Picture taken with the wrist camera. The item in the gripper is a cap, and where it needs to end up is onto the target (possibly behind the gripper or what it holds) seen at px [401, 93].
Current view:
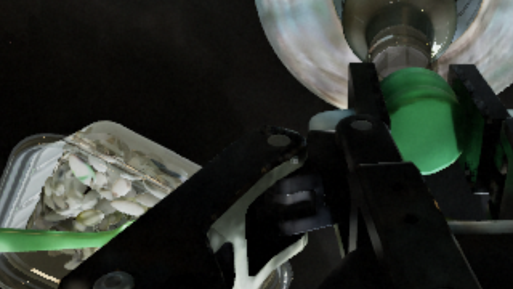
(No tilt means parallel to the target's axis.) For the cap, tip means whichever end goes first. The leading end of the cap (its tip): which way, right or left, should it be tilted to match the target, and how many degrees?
Right, 8.1°

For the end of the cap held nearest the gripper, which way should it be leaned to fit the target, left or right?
left

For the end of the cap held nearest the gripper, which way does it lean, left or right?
right

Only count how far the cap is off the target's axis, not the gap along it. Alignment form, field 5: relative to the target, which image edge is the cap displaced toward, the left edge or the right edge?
Right edge

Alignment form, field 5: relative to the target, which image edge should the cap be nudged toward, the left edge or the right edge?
Left edge

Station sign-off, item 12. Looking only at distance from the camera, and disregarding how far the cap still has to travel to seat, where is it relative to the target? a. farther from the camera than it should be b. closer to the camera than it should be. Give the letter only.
b

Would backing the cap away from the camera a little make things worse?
No

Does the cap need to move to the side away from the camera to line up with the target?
Yes
